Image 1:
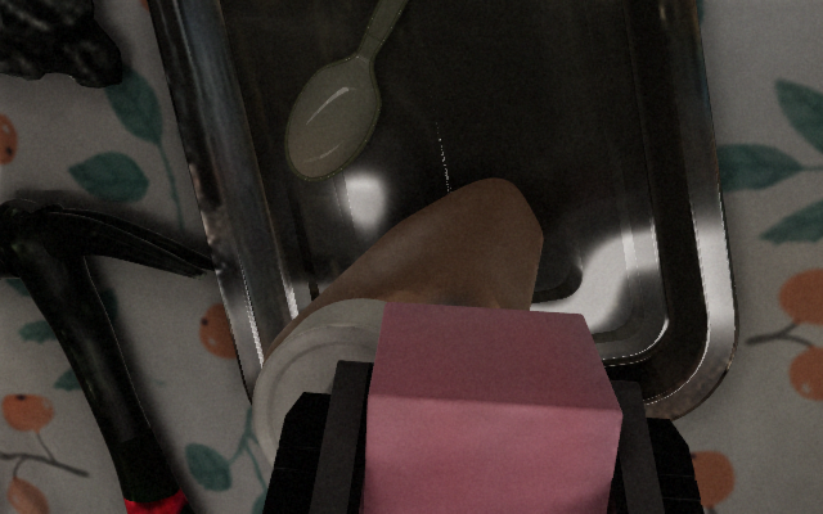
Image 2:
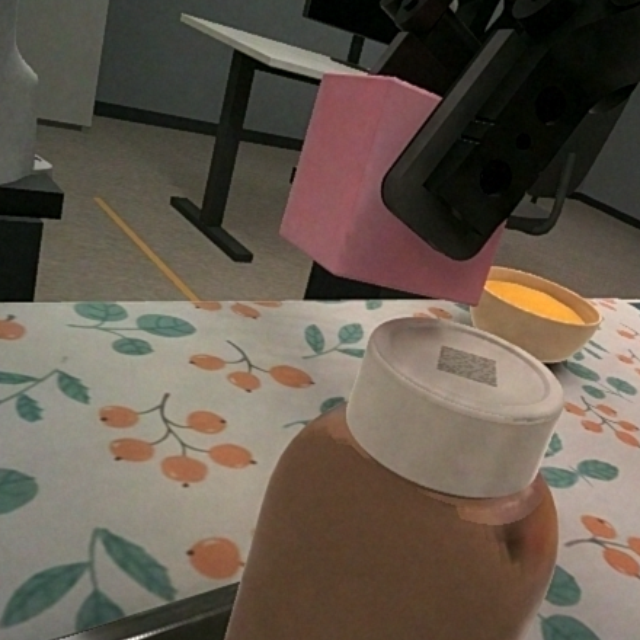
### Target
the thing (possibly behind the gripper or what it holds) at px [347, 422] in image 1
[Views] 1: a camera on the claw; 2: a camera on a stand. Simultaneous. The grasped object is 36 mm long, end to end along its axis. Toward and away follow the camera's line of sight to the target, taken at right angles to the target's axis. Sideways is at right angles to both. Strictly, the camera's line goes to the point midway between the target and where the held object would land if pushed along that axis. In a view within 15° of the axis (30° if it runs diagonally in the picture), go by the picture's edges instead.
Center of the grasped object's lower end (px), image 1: [477, 389]
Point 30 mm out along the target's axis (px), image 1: [300, 496]
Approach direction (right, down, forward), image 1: [0.19, -0.23, 0.96]
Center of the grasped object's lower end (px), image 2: [374, 270]
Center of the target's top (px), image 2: [470, 360]
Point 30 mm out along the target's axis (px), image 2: [522, 219]
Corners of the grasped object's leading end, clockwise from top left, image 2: [276, 234], [405, 266], [478, 308], [332, 275]
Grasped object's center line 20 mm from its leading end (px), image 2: [402, 179]
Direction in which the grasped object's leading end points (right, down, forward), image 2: [-0.31, 0.93, 0.17]
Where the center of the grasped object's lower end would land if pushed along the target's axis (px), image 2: [366, 298]
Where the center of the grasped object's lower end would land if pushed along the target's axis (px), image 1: [481, 377]

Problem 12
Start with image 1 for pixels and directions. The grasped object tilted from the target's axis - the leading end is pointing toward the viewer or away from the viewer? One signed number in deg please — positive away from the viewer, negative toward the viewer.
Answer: -1

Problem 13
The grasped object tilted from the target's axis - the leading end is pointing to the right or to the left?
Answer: Left

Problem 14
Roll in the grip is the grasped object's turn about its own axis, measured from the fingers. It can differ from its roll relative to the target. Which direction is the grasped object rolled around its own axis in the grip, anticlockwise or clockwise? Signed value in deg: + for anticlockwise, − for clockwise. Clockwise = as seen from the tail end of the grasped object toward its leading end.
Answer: 1

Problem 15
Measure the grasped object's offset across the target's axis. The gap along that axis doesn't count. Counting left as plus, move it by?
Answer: 20 mm

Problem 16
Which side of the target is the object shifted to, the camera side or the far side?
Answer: The camera side, 21 mm.

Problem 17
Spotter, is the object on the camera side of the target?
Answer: Yes
